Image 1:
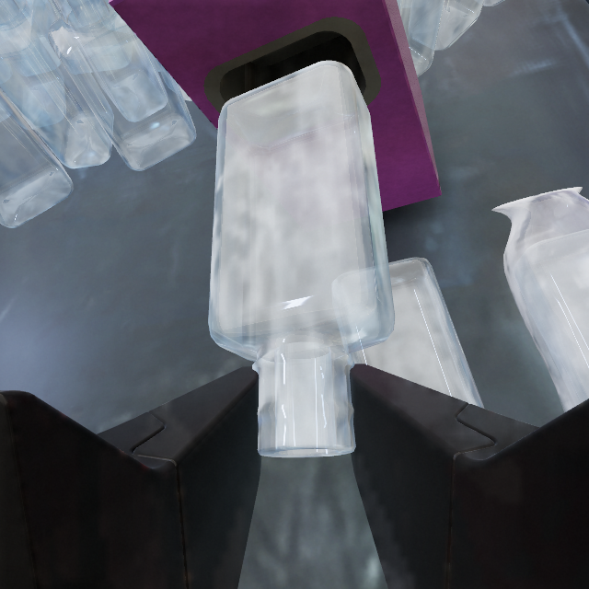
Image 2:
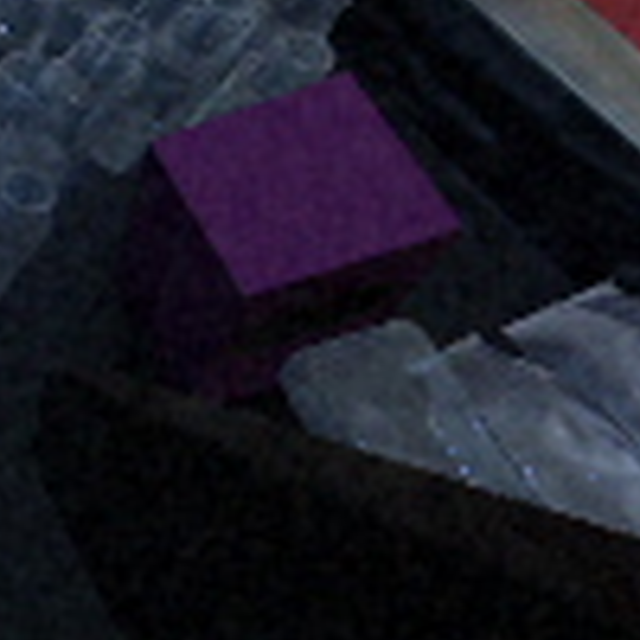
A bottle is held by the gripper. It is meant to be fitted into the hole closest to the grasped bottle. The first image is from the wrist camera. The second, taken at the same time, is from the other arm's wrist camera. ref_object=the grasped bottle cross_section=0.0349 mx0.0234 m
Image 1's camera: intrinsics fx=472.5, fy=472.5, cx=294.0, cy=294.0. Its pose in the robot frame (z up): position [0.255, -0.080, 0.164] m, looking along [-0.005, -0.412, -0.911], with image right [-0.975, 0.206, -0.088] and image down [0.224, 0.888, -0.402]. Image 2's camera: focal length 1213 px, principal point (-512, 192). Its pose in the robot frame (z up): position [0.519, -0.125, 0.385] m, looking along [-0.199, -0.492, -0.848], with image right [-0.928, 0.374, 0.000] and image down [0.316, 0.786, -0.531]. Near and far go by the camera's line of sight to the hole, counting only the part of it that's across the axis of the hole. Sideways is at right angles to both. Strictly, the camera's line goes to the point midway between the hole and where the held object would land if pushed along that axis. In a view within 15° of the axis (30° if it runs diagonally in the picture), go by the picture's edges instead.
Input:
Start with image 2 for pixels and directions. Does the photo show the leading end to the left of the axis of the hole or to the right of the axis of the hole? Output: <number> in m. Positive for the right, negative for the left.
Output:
0.0021

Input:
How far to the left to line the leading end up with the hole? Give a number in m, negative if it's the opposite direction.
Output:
0.0021
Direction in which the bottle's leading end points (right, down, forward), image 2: [-0.20, -0.83, 0.53]

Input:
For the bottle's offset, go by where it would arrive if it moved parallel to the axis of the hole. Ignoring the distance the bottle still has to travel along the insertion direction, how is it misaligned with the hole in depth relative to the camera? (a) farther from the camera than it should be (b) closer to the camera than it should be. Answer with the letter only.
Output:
b

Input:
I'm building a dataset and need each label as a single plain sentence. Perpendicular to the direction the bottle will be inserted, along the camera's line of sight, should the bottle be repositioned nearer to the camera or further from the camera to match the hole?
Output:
It should be repositioned further from the camera.
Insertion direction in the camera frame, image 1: [-0.04, -0.91, 0.41]
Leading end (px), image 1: (293, 110)
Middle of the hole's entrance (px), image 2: (313, 318)
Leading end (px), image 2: (341, 346)
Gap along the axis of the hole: 0.0105 m

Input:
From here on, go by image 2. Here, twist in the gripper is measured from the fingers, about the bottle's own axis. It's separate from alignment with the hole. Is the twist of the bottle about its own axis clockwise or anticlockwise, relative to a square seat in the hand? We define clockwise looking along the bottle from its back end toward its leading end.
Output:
Anticlockwise
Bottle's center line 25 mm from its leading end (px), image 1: (296, 192)
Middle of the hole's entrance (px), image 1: (292, 88)
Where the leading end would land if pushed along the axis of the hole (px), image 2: (320, 313)
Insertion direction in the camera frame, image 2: [-0.21, -0.83, 0.52]
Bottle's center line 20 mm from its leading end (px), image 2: (384, 412)

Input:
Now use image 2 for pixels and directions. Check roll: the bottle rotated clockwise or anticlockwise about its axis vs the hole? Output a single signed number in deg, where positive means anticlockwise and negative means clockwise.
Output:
1
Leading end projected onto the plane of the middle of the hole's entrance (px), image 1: (292, 79)
